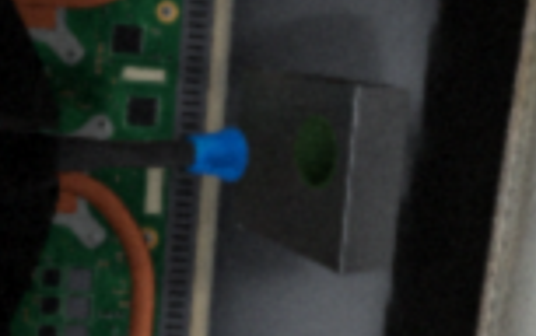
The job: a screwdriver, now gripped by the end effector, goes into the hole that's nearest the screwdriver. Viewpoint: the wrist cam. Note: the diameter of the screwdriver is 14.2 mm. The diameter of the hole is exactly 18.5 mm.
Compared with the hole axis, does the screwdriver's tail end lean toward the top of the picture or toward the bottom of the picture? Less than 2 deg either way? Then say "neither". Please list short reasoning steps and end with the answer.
Leading end at [237, 154]
50 mm back along its center line: [44, 153]
If it were straight, that would be at [47, 156]
The difference has a component of 2.8 px toward the top of the picture
At about 4.27 px/mm, that's 2.8 / 4.27 = 0.7 mm
Its tail end leans asin(0.7 / 50) = 1° that way, so its leading end points toward the bottom of the picture
Answer: neither
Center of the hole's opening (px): [315, 152]
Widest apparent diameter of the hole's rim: 65 px
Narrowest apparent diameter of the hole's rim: 37 px
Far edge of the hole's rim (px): [297, 152]
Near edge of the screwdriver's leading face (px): [249, 154]
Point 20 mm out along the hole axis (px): [255, 153]
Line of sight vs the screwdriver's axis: 64 deg
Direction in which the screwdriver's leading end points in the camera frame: [0.82, 0.00, 0.57]
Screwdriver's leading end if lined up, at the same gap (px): [242, 153]
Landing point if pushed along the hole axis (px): [310, 153]
